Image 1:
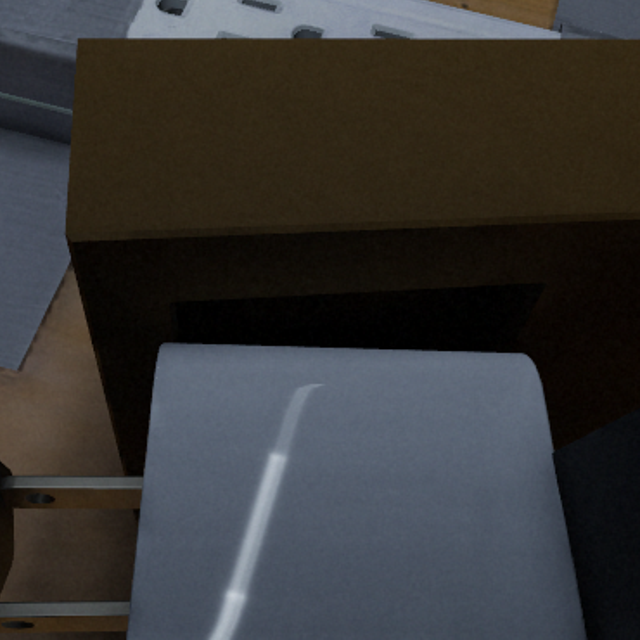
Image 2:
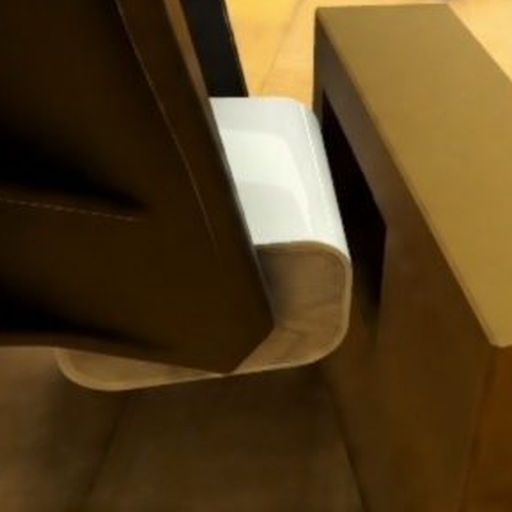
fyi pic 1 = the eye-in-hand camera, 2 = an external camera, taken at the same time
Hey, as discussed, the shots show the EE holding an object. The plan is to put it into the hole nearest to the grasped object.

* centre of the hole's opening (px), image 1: [351, 351]
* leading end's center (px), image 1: [338, 377]
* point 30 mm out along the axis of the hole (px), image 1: [388, 610]
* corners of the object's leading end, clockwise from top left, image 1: [161, 331], [524, 342], [483, 415], [167, 409]
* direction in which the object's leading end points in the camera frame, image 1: [-0.05, -0.80, 0.59]
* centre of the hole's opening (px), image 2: [347, 212]
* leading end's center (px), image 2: [332, 219]
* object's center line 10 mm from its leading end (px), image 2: [274, 223]
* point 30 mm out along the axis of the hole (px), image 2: [163, 238]
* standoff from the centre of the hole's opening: 2.1 mm
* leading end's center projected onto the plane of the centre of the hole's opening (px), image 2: [344, 217]
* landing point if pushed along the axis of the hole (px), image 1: [336, 361]
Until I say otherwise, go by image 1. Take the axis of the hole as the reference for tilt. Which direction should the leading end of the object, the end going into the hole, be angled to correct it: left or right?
left
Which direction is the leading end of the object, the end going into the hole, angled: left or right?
right
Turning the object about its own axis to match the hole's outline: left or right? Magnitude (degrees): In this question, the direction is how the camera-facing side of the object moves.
left, 0.9°
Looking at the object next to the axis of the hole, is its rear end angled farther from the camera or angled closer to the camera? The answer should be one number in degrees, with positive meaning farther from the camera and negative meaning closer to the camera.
-1.6
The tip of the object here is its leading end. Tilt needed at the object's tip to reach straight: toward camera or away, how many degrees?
Toward, 1.6°
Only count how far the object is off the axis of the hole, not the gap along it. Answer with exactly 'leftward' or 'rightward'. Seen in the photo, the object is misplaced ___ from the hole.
leftward
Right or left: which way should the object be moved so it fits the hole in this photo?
right
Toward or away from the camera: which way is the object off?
Away from the camera
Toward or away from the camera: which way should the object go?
Toward the camera
